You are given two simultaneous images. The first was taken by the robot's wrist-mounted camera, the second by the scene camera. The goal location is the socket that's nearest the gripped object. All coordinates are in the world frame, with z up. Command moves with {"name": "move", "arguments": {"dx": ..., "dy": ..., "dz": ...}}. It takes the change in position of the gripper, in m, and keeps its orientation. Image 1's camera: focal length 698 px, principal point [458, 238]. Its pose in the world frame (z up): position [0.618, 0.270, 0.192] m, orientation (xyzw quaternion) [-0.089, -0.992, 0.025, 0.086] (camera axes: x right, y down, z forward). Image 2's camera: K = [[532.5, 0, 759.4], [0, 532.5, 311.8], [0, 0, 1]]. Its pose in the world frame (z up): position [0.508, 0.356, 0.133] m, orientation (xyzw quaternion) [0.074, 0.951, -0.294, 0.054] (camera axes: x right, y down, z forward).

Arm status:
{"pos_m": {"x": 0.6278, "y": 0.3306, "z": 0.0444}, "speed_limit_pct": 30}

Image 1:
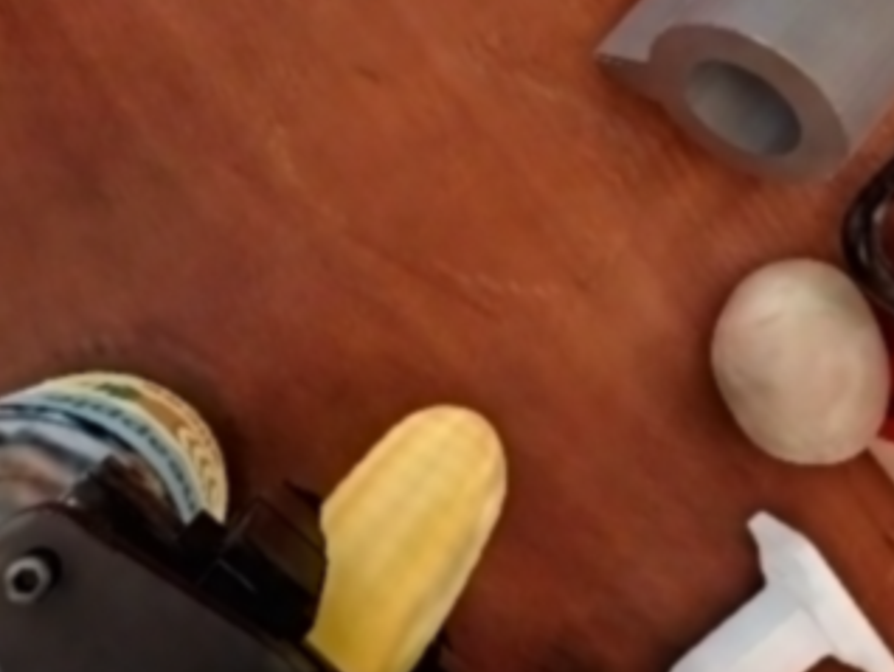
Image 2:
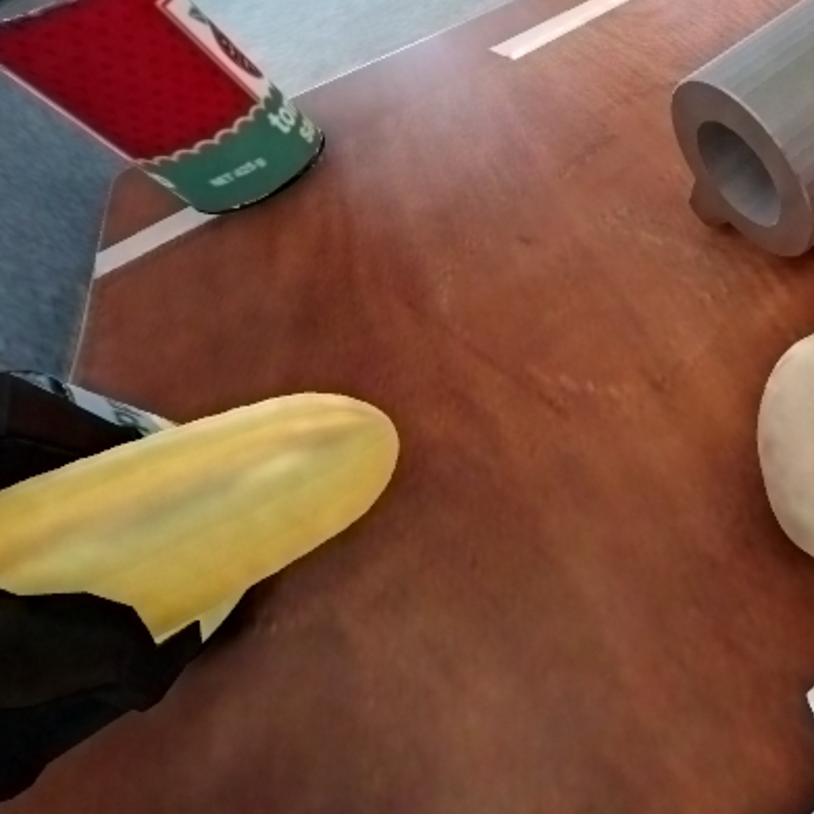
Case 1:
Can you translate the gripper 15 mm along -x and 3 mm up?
{"name": "move", "arguments": {"dx": -0.0150, "dy": 0.0000, "dz": 0.0030}}
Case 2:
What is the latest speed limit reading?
30%
